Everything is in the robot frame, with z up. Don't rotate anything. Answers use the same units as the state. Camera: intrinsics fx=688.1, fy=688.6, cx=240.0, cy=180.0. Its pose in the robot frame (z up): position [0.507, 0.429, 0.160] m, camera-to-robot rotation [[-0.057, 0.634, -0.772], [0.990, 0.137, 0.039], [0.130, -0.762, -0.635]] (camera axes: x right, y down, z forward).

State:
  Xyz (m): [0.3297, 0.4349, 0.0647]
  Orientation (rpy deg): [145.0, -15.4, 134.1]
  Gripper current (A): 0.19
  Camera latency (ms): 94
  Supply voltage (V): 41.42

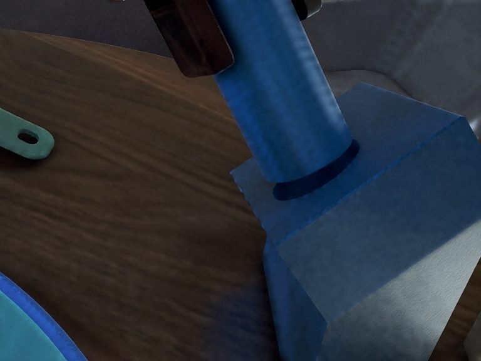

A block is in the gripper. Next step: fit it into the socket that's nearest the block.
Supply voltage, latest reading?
41.42 V
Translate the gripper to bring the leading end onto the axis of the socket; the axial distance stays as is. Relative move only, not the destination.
[-0.0006, -0.0001, -0.0003]
